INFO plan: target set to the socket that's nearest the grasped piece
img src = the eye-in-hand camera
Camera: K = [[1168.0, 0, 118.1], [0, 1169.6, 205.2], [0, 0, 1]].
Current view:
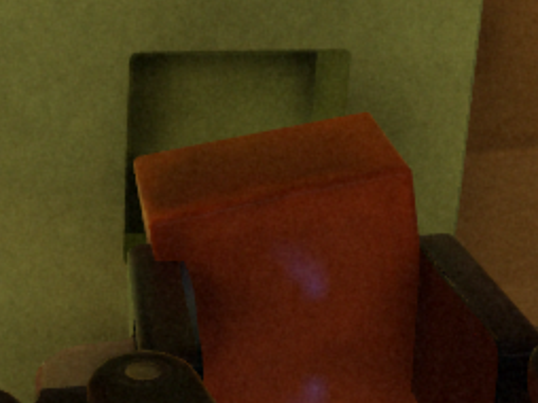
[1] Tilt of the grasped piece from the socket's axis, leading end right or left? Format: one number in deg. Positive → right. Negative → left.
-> 7.0

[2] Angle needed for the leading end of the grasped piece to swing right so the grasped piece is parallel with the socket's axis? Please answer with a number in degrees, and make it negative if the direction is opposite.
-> -7.0

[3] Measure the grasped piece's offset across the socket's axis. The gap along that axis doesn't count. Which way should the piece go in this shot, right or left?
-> It should go left.

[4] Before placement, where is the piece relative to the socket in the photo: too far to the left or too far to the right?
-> It's too far to the right.

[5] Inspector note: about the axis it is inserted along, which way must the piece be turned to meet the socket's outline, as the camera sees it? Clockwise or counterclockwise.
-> clockwise

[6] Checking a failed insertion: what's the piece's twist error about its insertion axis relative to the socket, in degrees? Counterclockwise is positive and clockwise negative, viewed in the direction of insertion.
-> 12.1°

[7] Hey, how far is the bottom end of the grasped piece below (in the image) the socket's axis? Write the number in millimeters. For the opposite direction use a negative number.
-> 9

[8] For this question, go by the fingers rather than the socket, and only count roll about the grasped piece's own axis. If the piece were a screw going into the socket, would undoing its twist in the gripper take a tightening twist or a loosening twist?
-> It would take a tightening twist of 9.3 degrees.

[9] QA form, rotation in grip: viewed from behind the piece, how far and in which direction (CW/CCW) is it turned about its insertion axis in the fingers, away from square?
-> 9.3° CCW

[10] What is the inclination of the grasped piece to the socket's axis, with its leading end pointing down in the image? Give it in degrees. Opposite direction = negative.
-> -2.0

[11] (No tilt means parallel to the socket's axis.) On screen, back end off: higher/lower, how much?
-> Lower, 2.0°

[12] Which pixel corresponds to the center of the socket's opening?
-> [235, 159]

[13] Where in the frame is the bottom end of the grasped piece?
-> [266, 240]

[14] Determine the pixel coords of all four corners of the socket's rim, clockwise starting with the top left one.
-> [128, 51], [351, 49], [334, 258], [123, 267]

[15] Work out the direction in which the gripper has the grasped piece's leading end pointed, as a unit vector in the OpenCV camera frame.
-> [-0.04, -0.35, 0.94]

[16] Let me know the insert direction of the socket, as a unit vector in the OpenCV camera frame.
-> [-0.16, -0.31, 0.94]

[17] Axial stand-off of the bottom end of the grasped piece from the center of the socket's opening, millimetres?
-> 17 mm

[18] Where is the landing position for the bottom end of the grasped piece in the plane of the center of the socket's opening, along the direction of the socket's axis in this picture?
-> [239, 207]
